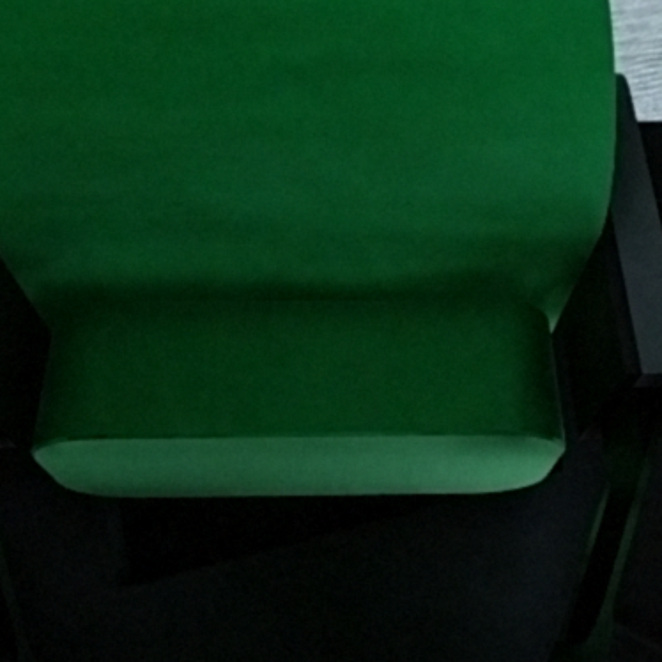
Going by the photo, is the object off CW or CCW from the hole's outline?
It's off 13° CW.
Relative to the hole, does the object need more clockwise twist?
No.
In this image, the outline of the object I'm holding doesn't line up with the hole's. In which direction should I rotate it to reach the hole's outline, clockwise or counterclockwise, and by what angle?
Counterclockwise, 13°.
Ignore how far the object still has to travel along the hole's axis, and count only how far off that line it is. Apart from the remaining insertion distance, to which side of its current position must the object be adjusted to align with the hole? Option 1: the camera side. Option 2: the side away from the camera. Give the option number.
1
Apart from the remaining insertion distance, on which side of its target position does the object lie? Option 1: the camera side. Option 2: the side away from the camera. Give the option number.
2
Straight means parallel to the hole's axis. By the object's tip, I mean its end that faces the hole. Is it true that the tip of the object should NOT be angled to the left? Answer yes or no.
no
